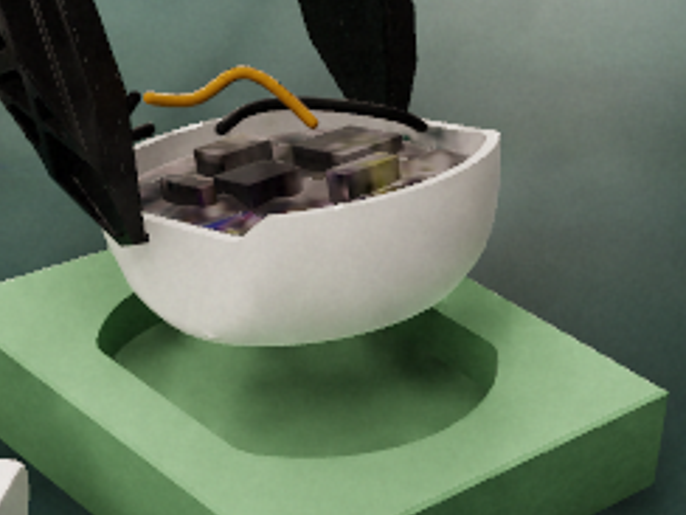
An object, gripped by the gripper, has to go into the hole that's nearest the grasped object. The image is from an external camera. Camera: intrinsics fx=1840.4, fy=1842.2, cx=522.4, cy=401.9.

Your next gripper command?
Tilt the object's tail end 11° to the right and 9° nearer to the camera, pivoting on its lower end. Shift the object 2.5 mm to the left and 3.9 mm nearer to the camera. Then guide it straight in.
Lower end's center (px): (315, 290)
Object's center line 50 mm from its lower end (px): (276, 48)
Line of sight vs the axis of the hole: 60°
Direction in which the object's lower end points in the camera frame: [0.10, 0.91, 0.40]
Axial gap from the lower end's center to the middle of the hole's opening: 11.2 mm
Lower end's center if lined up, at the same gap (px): (302, 299)
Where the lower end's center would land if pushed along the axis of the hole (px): (313, 337)
